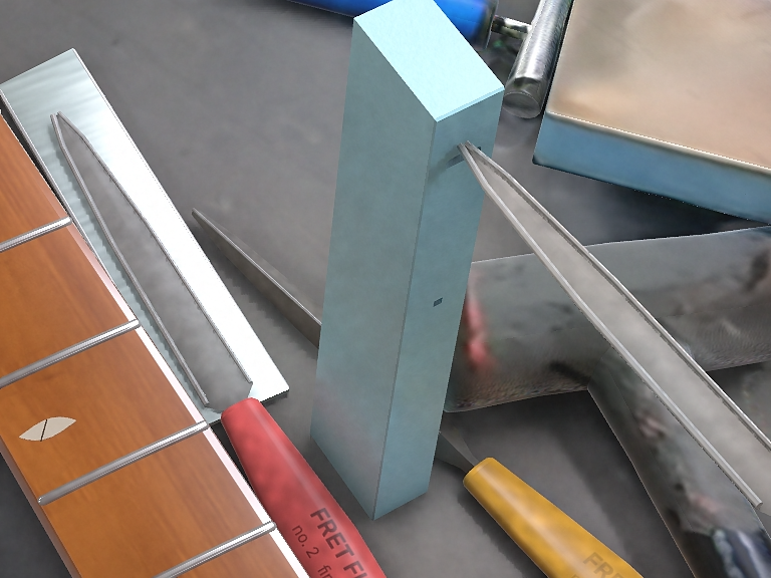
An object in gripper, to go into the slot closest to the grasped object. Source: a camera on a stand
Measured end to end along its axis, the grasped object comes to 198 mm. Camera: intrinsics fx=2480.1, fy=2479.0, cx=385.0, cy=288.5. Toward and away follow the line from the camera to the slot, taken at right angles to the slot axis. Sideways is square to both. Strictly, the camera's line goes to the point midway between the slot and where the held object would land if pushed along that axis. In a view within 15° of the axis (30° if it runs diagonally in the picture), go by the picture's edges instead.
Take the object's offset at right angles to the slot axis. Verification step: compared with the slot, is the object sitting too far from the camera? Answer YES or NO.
NO

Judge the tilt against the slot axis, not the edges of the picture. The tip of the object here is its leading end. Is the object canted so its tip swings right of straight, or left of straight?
Left

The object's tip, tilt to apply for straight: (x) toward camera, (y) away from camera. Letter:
x
